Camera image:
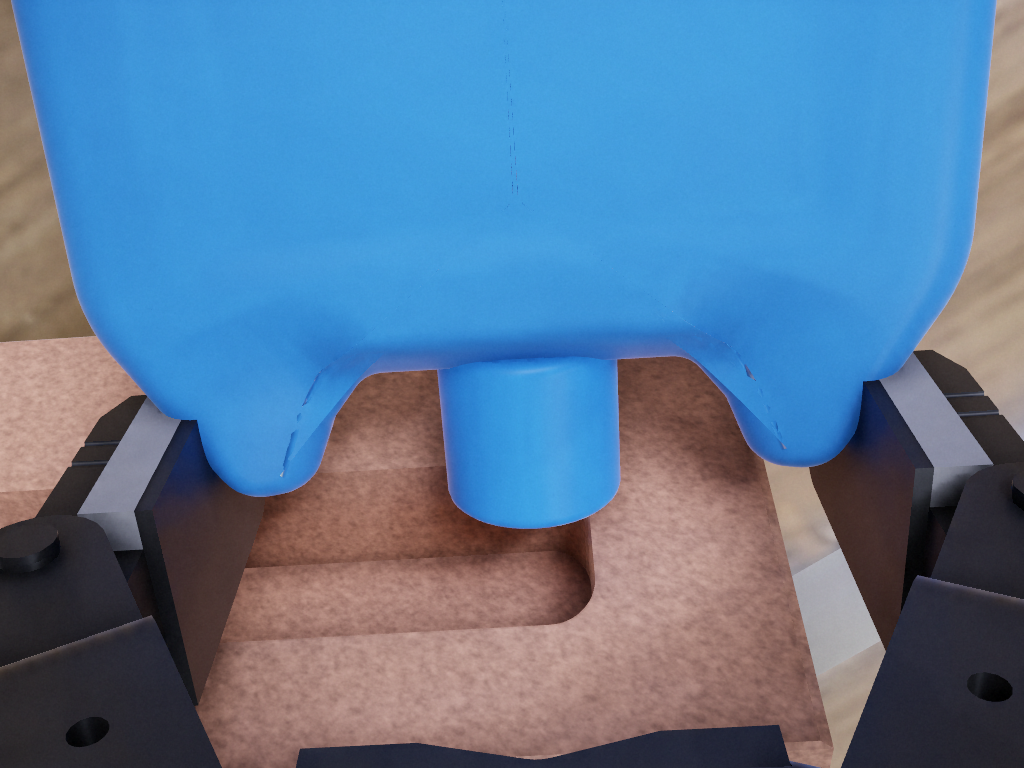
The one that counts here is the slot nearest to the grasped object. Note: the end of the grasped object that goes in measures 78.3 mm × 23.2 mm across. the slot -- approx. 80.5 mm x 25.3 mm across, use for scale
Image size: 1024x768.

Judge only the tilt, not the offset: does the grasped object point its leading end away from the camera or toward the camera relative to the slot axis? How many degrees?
toward, 18°

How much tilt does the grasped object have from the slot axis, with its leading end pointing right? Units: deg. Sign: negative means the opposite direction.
-5

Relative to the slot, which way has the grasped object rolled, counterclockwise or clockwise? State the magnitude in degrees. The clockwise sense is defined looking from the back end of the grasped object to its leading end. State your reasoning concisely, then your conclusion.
Across its leading end, its midline runs from (448, 493) to (620, 484)
Matched to the slot, that would run from (448, 493) to (620, 484)
So it's rolled about 0°
Answer: 0°
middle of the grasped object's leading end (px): (534, 488)
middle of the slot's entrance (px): (254, 553)
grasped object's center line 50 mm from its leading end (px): (508, 30)
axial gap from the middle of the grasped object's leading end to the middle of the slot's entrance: 9.0 mm
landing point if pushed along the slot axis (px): (538, 540)
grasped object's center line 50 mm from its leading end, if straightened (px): (501, 87)
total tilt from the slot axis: 19°
